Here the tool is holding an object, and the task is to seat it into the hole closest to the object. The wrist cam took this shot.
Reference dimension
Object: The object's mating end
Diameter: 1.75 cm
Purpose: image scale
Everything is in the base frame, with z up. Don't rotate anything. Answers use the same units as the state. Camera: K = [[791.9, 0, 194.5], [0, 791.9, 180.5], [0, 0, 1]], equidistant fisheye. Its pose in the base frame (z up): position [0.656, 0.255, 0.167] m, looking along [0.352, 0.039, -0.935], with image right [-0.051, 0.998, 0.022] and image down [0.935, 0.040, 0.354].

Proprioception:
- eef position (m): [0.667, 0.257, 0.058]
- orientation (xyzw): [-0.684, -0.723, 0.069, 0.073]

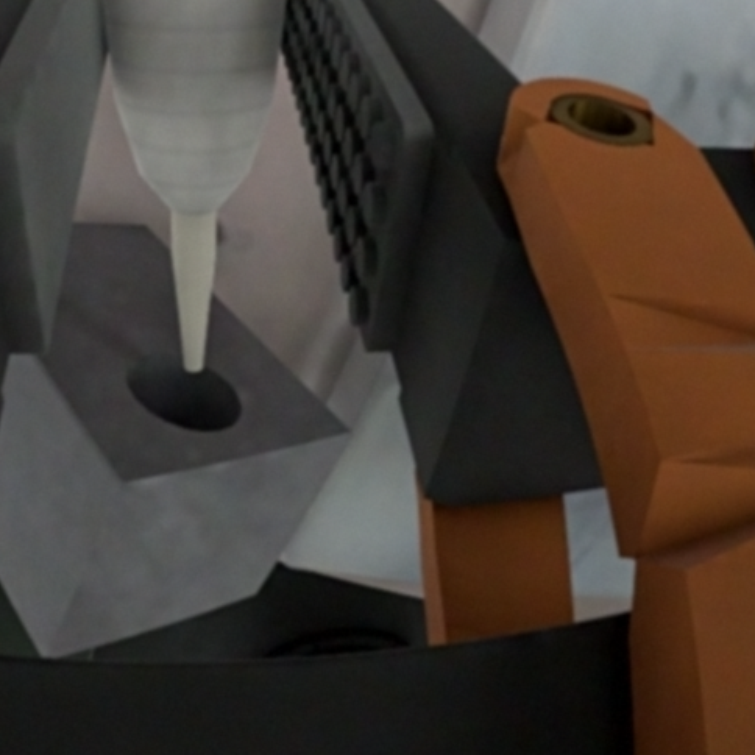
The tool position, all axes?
[0.667, 0.257, 0.058]

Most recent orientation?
[-0.684, -0.723, 0.069, 0.073]
